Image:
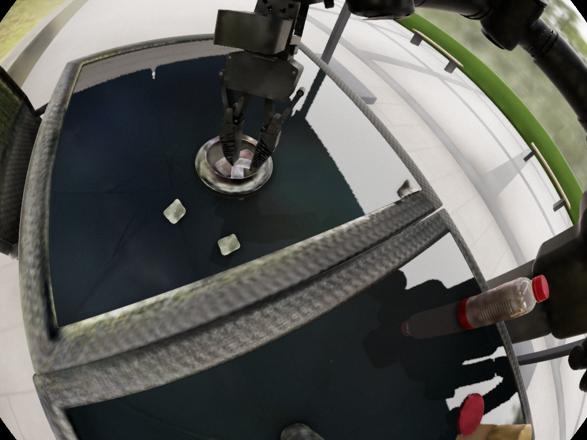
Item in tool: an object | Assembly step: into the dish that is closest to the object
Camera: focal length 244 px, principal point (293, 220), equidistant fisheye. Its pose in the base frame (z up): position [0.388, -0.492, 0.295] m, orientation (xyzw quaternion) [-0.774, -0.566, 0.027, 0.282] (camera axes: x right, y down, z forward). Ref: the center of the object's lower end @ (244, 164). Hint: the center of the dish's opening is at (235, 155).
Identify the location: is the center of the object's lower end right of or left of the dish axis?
Right

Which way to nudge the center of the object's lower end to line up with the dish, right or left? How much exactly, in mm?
Left, 15 mm

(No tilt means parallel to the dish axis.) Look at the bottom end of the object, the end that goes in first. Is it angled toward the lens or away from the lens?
toward

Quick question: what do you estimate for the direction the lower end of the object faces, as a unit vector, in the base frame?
[0.39, -0.20, -0.90]

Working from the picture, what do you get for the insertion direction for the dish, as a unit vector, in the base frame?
[0.00, 0.00, -1.00]

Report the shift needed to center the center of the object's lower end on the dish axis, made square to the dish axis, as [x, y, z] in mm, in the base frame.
[-28.8, -5.3, 0.0]

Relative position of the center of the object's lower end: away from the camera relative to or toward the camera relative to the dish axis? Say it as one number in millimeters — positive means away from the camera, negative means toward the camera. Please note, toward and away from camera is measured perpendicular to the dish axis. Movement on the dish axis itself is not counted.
-25

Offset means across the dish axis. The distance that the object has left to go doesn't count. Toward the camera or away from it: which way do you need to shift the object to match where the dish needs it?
Away

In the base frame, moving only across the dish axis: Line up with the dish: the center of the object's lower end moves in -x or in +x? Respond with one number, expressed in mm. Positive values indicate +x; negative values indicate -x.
-29

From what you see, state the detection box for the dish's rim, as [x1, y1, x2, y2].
[205, 135, 264, 178]

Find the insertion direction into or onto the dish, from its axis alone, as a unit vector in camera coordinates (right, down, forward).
[-0.28, 0.47, 0.84]

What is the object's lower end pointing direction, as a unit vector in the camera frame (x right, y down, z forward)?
[-0.29, 0.80, 0.53]

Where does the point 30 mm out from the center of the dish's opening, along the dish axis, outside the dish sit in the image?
(237, 140)

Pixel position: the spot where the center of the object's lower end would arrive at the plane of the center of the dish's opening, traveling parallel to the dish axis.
(243, 168)
